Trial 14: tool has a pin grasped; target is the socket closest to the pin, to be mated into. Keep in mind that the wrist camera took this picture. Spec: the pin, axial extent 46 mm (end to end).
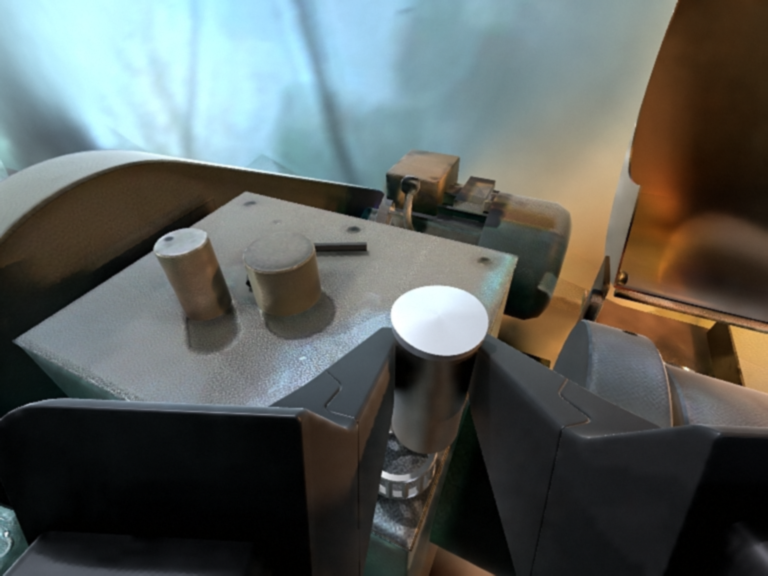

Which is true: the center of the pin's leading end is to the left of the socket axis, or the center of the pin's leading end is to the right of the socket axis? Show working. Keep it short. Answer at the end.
Leading end at (424, 422), socket at (398, 442)
Gap along the axis ≈ 11.5 mm
Pushed straight in, it lands at (423, 441)
Its miss has a component of 24.1 px right
Scale that way ≈ 3.15 px/mm
Offset = 24.1 / 3.15 = 7.7 mm
Answer: Right
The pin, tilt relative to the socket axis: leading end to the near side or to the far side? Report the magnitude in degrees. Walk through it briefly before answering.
Leading end at (424, 422)
30 mm back along its center line: (433, 359)
If it were straight, that would be at (430, 358)
The difference has a component of 0.8 px to the near side
At about 3.16 px/mm, that's 0.8 / 3.16 = 0.3 mm
Its tail end leans asin(0.3 / 30) = 1° that way, so its leading end points to the far side
Answer: Far side, 1°
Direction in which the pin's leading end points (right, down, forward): [0.00, 0.75, 0.66]
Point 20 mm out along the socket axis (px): (399, 407)
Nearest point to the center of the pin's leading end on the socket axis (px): (399, 423)
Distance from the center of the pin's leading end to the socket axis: 7.7 mm
